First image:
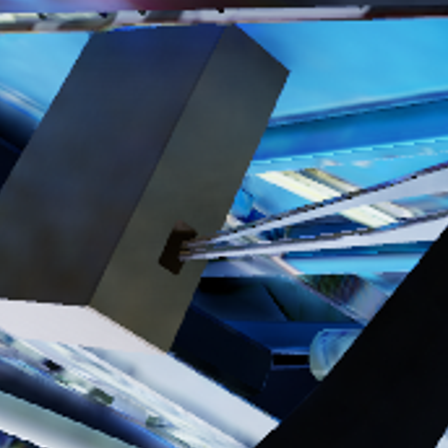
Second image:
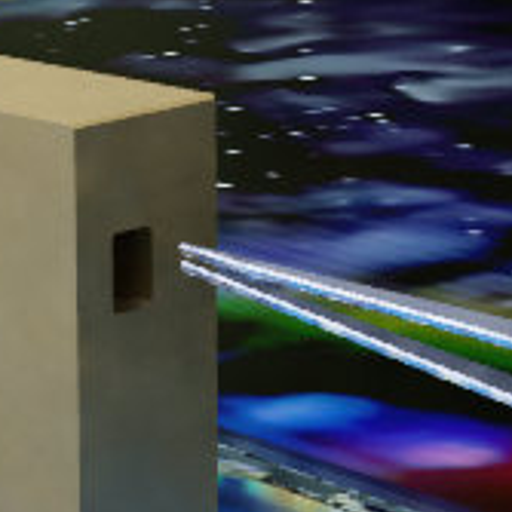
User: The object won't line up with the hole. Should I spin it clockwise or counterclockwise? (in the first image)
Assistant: Spin it 9° clockwise.
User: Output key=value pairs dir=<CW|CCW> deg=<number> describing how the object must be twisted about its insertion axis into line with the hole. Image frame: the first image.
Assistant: dir=CW deg=9
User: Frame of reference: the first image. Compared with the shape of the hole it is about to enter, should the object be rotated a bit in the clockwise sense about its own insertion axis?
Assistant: Yes
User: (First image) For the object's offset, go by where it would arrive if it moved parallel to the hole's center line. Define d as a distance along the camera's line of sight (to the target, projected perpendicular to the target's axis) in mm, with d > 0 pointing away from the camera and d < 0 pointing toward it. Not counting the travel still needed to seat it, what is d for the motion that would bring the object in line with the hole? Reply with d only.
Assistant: 2
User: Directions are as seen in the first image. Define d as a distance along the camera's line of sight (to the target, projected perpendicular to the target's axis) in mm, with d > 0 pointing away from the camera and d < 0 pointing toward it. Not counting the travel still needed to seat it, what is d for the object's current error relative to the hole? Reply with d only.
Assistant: -2
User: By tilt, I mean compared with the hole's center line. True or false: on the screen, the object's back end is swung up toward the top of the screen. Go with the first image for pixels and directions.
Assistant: True
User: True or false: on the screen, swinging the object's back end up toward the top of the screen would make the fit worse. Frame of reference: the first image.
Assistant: True
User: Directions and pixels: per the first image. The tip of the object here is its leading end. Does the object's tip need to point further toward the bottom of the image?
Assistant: No
